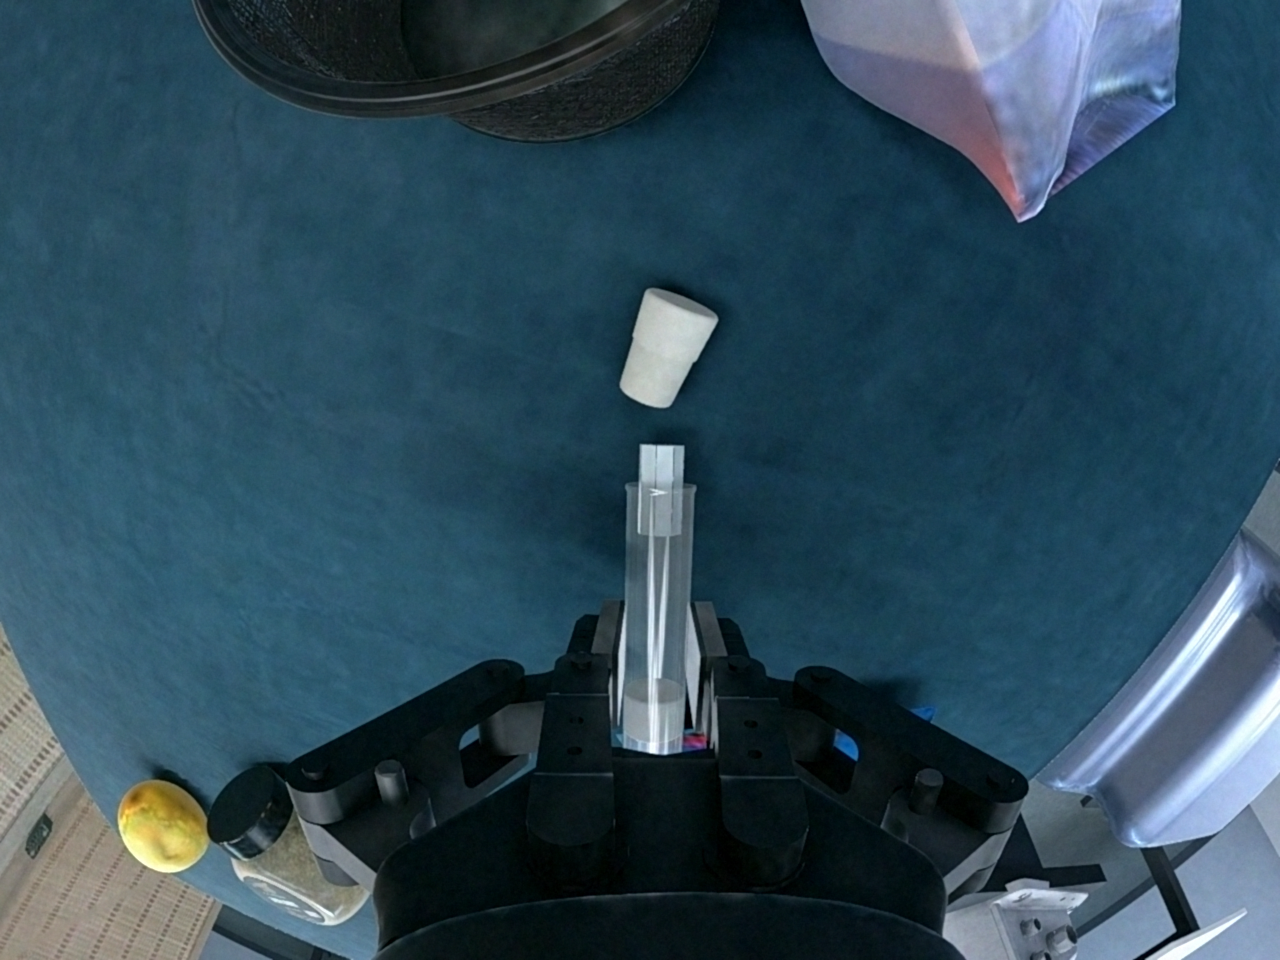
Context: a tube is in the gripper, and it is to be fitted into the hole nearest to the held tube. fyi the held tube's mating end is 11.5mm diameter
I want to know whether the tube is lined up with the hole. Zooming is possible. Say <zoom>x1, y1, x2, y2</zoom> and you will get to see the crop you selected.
<zoom>550, 320, 870, 640</zoom>
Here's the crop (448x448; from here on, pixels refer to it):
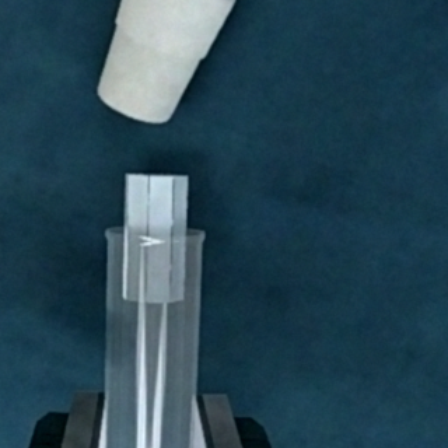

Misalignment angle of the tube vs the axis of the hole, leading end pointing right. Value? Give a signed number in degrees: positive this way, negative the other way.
-21

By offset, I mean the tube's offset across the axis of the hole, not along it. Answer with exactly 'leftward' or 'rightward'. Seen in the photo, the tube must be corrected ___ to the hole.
leftward

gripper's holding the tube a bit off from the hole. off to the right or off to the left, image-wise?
to the right

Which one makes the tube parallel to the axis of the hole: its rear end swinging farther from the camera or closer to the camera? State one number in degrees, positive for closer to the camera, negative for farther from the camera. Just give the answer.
-21

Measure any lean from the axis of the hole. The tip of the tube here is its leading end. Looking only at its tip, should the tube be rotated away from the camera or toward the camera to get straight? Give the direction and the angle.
Toward the camera, 21°

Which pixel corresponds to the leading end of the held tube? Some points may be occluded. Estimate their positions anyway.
(156, 175)

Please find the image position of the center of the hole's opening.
(133, 105)

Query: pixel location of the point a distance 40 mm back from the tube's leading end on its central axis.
(150, 373)

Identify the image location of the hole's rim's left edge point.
(101, 92)

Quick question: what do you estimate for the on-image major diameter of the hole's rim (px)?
68 px

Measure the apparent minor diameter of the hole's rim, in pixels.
21 px

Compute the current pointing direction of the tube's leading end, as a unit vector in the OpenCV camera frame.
[0.02, -1.00, -0.09]

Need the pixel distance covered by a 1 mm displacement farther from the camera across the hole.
1.7

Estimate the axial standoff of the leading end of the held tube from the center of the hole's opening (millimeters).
12 mm

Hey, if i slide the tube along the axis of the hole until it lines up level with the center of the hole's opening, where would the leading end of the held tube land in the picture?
(179, 122)

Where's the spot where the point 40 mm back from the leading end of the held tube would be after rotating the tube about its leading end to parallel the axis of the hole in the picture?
(88, 330)
